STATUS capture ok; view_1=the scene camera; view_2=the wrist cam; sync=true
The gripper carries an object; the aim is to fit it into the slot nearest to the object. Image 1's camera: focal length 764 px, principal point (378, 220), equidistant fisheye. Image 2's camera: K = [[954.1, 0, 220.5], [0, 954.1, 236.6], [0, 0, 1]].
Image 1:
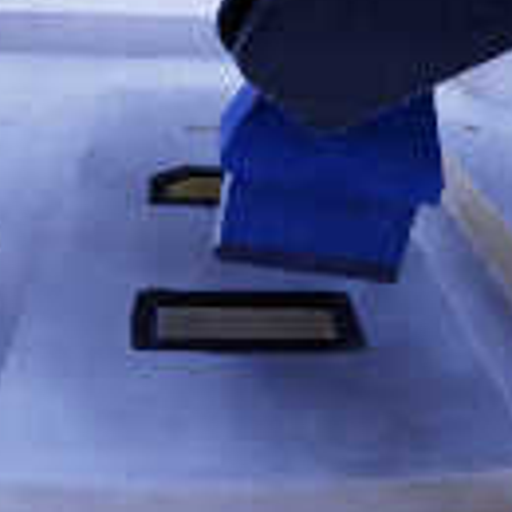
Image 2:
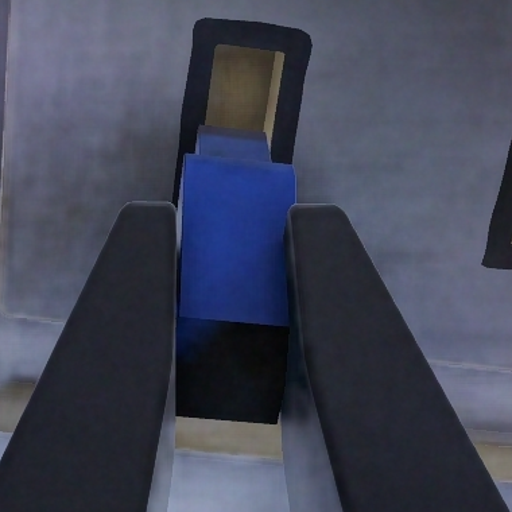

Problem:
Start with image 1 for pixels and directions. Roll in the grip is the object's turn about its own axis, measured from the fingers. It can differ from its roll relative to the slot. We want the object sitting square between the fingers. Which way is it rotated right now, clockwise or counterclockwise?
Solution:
Right now it's rotated clockwise, by 6°.
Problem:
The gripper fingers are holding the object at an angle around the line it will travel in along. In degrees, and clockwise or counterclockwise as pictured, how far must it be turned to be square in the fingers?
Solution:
6 degrees, counterclockwise
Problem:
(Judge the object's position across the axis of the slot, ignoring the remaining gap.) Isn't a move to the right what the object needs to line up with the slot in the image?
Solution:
No
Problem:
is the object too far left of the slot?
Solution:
no
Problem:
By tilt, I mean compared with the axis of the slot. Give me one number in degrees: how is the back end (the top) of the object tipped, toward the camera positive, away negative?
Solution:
-3°
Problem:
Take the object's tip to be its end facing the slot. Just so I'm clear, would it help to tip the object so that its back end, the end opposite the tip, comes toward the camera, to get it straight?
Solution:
Yes
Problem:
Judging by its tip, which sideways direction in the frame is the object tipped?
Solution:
Left
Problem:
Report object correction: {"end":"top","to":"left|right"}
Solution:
{"end":"top","to":"left"}
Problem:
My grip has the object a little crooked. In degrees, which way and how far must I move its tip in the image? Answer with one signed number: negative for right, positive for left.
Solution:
-7°
